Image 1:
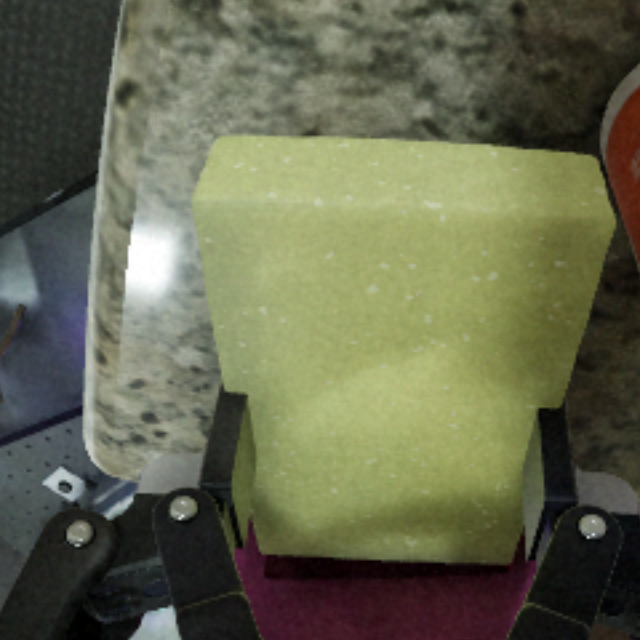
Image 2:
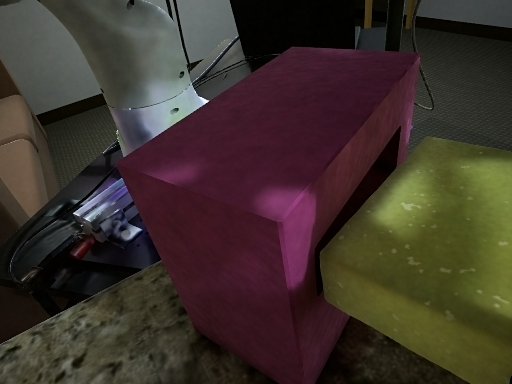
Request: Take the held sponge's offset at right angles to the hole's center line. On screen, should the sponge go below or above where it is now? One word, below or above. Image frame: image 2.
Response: above
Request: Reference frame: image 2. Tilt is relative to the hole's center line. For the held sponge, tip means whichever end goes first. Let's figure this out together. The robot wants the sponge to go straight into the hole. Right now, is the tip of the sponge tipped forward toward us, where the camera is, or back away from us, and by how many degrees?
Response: Back away from us, 8 degrees.
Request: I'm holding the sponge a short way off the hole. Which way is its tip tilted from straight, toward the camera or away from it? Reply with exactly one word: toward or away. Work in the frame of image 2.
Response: away
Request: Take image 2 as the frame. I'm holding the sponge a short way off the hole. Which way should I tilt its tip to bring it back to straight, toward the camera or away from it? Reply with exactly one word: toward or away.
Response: toward
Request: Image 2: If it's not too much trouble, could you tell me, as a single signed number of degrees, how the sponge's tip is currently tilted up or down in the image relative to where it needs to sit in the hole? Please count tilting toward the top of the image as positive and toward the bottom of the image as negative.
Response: +3°
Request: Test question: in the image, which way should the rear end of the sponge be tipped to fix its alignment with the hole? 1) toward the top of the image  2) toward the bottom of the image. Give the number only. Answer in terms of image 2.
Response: 1
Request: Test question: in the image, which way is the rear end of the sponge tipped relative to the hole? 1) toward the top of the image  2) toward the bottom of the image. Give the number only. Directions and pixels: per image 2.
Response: 2
